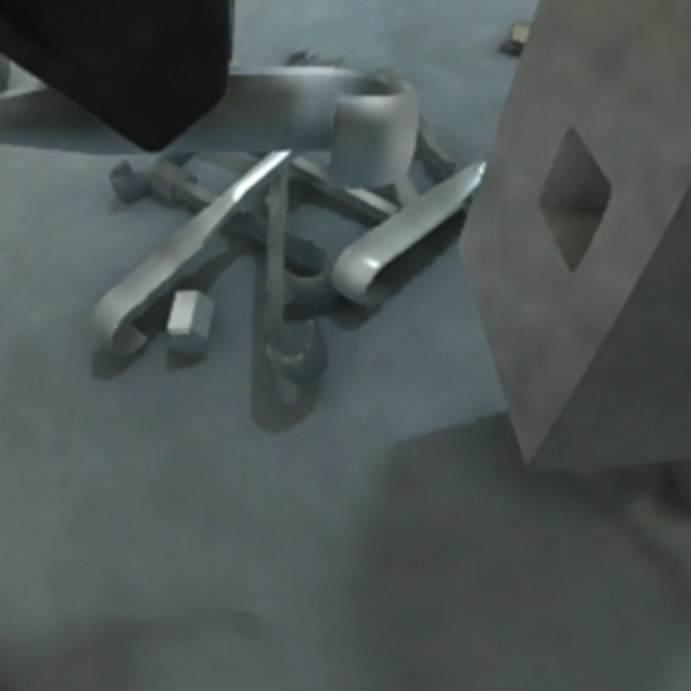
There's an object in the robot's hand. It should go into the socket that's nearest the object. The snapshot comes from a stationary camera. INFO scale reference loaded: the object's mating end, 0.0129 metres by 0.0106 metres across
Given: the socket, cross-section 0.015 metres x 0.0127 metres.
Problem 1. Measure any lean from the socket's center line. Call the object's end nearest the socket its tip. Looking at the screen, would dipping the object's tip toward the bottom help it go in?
Yes

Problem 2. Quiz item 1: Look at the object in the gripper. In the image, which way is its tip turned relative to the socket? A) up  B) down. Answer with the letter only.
A

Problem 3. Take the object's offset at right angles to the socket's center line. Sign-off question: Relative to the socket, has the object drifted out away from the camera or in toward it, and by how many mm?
Out away from the camera, 4 mm

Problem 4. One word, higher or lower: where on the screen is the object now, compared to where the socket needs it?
higher
